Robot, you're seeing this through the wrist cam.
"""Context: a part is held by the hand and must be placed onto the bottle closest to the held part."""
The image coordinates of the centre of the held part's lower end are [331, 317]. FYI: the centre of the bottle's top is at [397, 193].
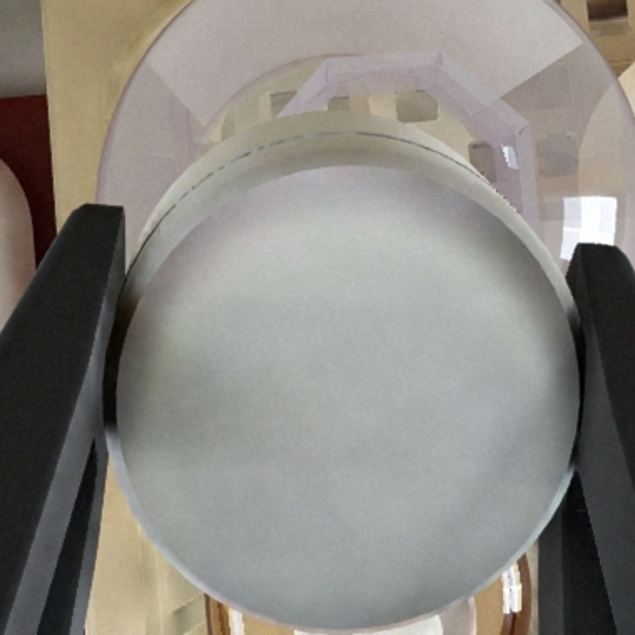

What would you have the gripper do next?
Swing the part's rear end 10° up in the image, pivoting on its lower end. Shift the part 6 mm right and 11 mm up in the image. Then slide it straight on.
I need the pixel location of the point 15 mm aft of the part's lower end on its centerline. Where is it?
[339, 357]
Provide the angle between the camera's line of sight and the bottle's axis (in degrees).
4
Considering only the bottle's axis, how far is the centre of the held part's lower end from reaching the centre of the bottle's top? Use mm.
Unclear from nearly end-on: about 13 to 30 mm. A look from the side would help.
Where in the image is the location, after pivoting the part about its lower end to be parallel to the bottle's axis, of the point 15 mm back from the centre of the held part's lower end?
[332, 320]
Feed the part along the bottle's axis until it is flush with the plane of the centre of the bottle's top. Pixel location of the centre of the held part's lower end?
[329, 314]
